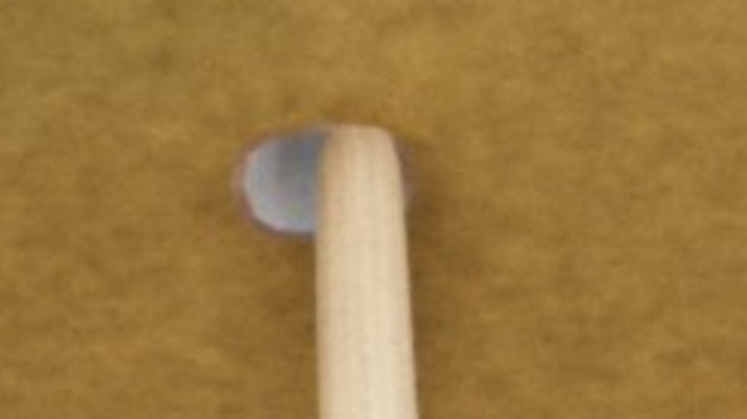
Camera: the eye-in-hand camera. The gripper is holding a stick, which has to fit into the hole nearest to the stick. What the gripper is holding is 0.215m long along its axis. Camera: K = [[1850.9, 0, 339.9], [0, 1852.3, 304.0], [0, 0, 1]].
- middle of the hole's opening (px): (322, 183)
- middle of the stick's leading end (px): (356, 149)
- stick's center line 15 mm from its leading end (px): (364, 338)
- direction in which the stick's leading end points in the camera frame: [-0.02, -0.75, 0.66]
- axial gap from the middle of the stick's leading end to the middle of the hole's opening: 0.0002 m
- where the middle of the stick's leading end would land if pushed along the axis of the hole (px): (356, 146)
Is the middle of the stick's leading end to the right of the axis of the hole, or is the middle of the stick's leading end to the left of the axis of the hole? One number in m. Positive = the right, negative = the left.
0.0023
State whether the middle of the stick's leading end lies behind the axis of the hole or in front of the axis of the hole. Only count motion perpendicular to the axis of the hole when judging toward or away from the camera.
in front
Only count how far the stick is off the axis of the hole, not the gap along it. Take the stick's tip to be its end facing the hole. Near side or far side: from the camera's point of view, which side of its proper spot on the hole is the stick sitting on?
Near side
